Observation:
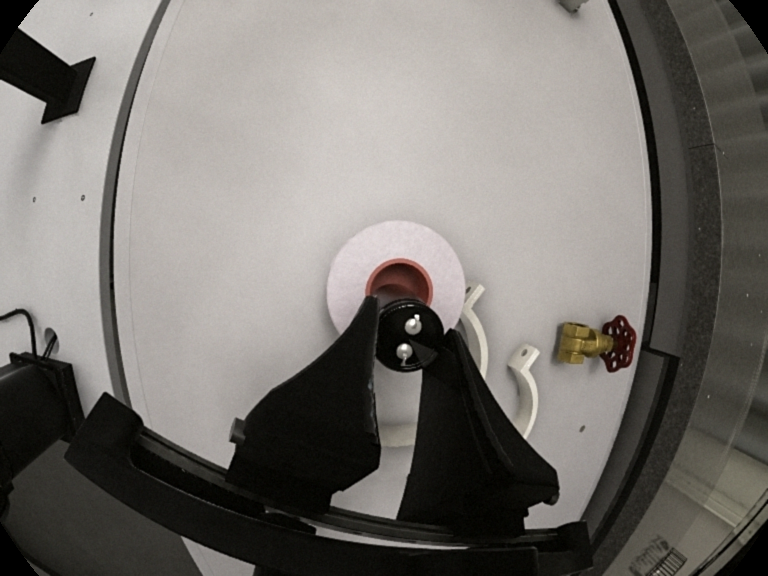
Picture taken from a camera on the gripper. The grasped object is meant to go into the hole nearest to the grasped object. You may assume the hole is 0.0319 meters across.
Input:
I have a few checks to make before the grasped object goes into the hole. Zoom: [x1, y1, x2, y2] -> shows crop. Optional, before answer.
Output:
[320, 210, 480, 370]
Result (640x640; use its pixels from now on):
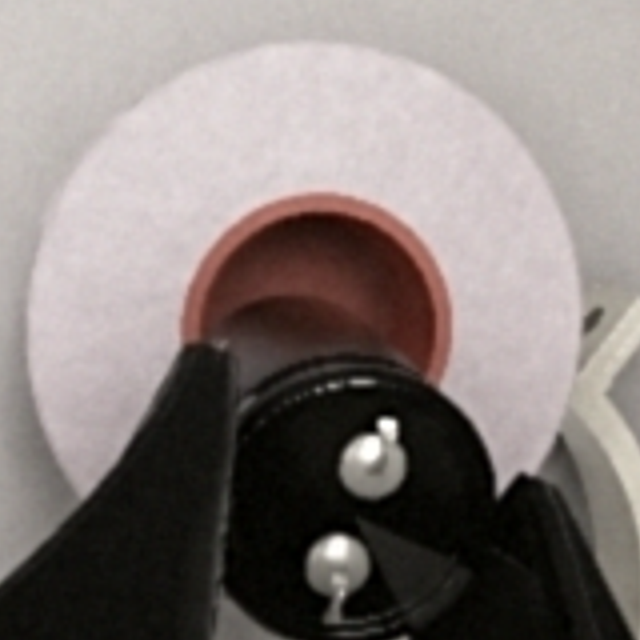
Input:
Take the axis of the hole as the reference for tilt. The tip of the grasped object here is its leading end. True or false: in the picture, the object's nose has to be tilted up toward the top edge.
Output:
False
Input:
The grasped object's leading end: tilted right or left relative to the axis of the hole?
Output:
right
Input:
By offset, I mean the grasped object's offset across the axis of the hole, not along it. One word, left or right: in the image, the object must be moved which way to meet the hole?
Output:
right
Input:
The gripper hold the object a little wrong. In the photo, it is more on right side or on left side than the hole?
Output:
Left side
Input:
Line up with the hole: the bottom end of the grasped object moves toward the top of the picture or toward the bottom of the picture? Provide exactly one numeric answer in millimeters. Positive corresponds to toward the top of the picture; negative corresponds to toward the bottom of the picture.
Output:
7.8
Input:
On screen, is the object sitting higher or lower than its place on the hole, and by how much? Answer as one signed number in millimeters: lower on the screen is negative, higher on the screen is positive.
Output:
-7.8 mm
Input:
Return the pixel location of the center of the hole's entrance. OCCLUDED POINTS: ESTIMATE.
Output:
(320, 333)
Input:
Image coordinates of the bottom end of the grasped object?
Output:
(288, 402)
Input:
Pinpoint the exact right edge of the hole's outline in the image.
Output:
(436, 330)
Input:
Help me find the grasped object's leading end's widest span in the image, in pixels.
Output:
221
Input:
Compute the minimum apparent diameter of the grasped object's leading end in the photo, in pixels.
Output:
210
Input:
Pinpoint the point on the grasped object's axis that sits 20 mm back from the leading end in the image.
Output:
(314, 446)
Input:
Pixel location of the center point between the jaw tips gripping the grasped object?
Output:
(343, 476)
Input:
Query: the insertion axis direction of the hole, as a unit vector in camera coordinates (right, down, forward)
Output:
[-0.18, -0.12, 0.98]
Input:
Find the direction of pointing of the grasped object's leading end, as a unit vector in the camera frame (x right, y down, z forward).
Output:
[-0.12, -0.17, 0.98]
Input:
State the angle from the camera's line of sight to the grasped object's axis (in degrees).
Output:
16
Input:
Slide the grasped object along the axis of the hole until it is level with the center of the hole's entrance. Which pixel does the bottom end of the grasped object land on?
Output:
(279, 393)
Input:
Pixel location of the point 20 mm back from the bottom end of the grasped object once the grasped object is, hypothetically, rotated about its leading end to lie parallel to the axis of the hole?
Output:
(325, 435)
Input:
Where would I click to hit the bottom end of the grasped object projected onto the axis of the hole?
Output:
(331, 339)
